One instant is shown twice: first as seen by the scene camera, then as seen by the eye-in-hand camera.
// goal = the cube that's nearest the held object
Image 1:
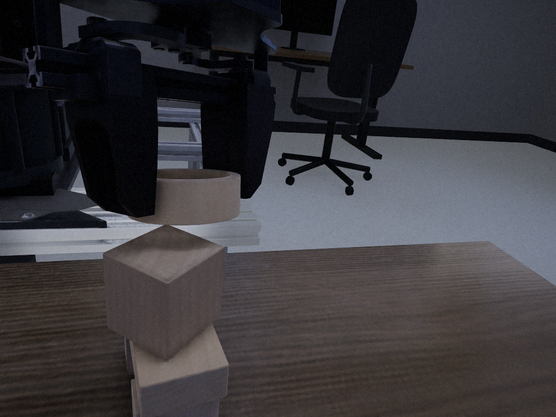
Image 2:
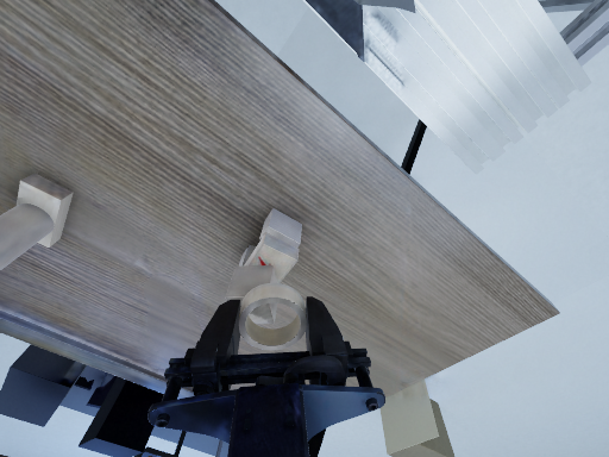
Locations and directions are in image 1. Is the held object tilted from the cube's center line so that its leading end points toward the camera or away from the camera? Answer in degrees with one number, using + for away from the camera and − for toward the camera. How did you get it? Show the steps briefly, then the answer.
If it were straight, the held object would be seen about 65° from end-on
It's seen about 78° from end-on
Its rear end leans 78 - 65 = 13° away from the camera, so its leading end points toward the camera
Answer: -13
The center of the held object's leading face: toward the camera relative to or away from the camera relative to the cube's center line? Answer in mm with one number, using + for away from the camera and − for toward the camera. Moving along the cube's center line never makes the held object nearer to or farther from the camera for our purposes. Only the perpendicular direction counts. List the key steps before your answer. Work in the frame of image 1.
Image 1: leading end at [185, 213], cube at [166, 248]
Image 2: leading end at [273, 309], cube at [250, 311]
Let g be the gap along the axis, d the offset away from image 1's camera, and s the offset to the right in image 1
s ≈ 6.4 mm
In image 1 it looks 13.5 mm out along the axis: 0.86 g + 0.5 d - 0.01 s = 13.5
In image 2 it looks -4.3 mm out along the axis: 0.78 g - 0.56 d + 0.29 s = -4.3
Solving: g = 5.2 mm, d = 18.2 mm
Answer: 18.2
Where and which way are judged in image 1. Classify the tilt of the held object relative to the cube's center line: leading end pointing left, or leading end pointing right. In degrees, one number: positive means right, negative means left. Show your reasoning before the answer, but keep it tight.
Leading end at [185, 213]
10 mm back along its center line: [185, 187]
If it were straight, that would be at [185, 188]
The difference has a component of 0.7 px left
At about 2.73 px/mm, that's 0.7 / 2.73 = 0.3 mm
Its rear end leans asin(0.3 / 10) = 2° that way, so its leading end points right
Answer: 2
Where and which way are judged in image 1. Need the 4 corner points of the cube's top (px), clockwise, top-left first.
[101, 251], [166, 222], [226, 246], [166, 283]
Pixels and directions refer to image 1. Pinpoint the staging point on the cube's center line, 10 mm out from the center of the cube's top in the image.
[166, 223]
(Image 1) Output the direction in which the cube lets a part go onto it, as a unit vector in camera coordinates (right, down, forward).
[-0.11, 0.91, 0.40]
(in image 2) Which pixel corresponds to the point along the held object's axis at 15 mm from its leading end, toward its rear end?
[273, 325]
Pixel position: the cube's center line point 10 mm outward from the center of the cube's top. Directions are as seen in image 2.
[247, 323]
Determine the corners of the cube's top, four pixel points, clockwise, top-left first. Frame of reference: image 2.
[224, 297], [268, 296], [274, 324], [234, 325]
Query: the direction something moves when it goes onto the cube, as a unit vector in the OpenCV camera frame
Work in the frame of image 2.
[0.04, -0.56, 0.83]
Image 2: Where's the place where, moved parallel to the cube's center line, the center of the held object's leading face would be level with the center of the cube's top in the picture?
[274, 303]
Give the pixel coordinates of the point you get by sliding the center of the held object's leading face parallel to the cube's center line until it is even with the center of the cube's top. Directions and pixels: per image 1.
[185, 225]
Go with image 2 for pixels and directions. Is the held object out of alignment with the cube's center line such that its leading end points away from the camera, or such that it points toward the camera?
away
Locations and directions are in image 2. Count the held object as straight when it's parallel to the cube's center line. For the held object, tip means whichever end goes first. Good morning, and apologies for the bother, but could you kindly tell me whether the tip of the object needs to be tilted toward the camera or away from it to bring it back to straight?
Toward
